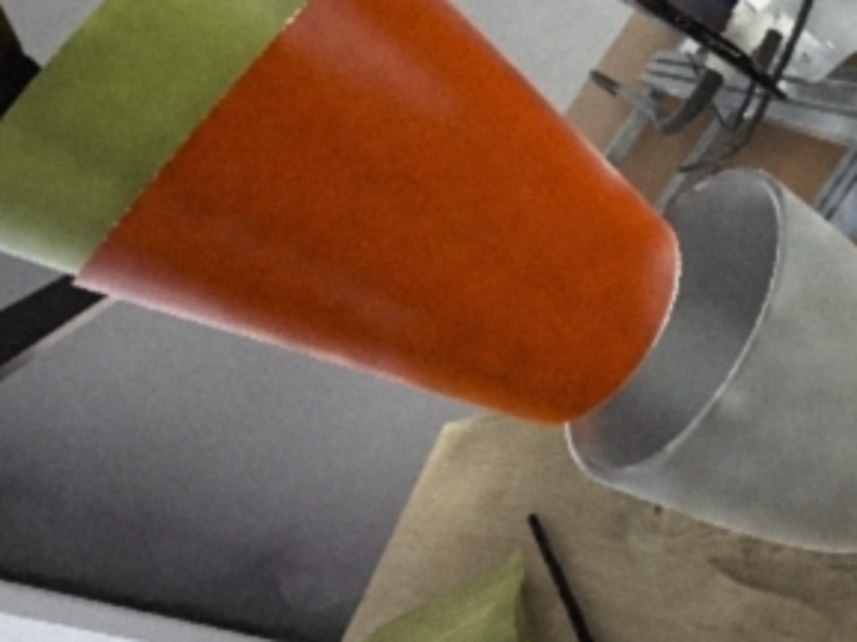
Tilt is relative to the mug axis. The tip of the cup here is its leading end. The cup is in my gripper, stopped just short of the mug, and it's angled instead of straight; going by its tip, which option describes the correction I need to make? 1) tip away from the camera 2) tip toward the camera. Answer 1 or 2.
2
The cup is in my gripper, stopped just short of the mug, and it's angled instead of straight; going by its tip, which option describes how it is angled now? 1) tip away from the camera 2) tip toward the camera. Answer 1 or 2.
1
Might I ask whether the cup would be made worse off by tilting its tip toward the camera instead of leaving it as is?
No
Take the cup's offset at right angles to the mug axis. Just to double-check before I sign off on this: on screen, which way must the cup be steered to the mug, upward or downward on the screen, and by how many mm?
Upward, 9.9 mm
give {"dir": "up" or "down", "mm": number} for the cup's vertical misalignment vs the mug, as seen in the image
{"dir": "down", "mm": 9.9}
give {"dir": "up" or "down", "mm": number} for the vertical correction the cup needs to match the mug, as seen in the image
{"dir": "up", "mm": 9.9}
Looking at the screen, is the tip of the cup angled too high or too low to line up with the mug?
Too low
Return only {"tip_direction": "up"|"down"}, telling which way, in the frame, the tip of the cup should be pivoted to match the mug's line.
{"tip_direction": "up"}
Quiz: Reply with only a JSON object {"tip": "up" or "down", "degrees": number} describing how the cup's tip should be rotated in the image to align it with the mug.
{"tip": "up", "degrees": 3}
